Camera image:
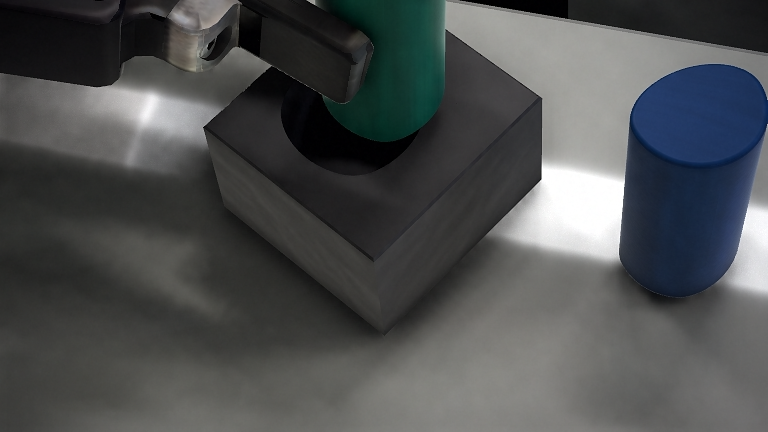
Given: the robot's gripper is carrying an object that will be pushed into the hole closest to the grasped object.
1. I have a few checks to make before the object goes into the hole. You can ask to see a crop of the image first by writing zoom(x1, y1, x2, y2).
zoom(230, 0, 620, 390)
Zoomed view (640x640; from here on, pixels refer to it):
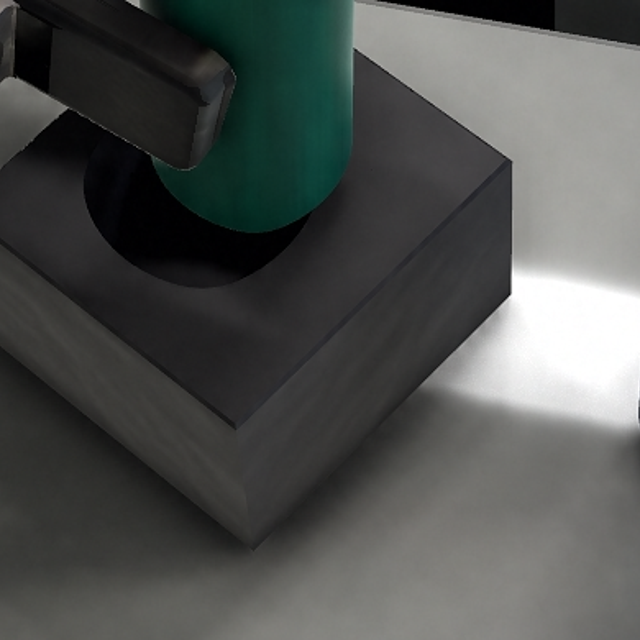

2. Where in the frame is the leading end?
x=251, y=152

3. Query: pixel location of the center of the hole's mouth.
x=202, y=184

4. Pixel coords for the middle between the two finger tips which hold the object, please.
x=274, y=27

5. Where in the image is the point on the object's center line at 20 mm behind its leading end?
x=249, y=61

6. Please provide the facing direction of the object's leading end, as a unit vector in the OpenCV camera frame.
[0.02, 0.55, 0.83]

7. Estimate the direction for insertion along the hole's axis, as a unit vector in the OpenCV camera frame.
[0.06, 0.50, 0.87]

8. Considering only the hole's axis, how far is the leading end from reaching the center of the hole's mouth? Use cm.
0.6 cm

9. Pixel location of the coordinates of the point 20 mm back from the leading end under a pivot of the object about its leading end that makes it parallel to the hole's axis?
x=241, y=69

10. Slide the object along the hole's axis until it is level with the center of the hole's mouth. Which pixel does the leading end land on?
x=254, y=176

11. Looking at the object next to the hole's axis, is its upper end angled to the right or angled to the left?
right

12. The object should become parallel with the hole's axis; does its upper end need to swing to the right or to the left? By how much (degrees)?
3° left

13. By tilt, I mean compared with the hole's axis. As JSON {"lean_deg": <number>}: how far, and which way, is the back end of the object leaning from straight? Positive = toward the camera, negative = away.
{"lean_deg": -3}

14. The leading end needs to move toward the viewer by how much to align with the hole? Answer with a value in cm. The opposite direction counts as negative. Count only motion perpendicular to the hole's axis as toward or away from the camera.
0.0
